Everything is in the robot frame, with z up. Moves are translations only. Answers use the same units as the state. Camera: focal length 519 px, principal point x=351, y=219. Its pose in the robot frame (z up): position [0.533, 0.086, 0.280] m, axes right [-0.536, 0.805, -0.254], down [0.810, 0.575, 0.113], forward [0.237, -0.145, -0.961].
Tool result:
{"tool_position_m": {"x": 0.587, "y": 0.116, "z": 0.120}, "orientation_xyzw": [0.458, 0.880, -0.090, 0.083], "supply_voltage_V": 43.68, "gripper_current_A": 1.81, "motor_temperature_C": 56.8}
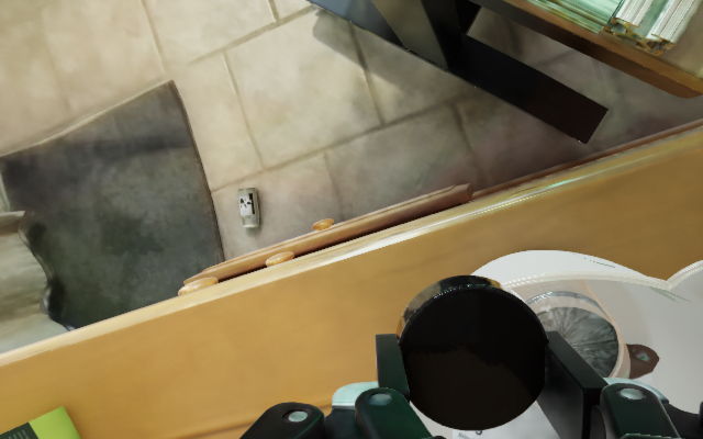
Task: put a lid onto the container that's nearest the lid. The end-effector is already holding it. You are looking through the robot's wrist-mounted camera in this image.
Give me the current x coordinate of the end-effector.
0.587 m
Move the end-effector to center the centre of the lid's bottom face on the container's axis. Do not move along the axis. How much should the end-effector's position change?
{"x": -0.008, "y": 0.036, "z": 0.000}
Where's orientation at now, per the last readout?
[0.458, 0.880, -0.090, 0.083]
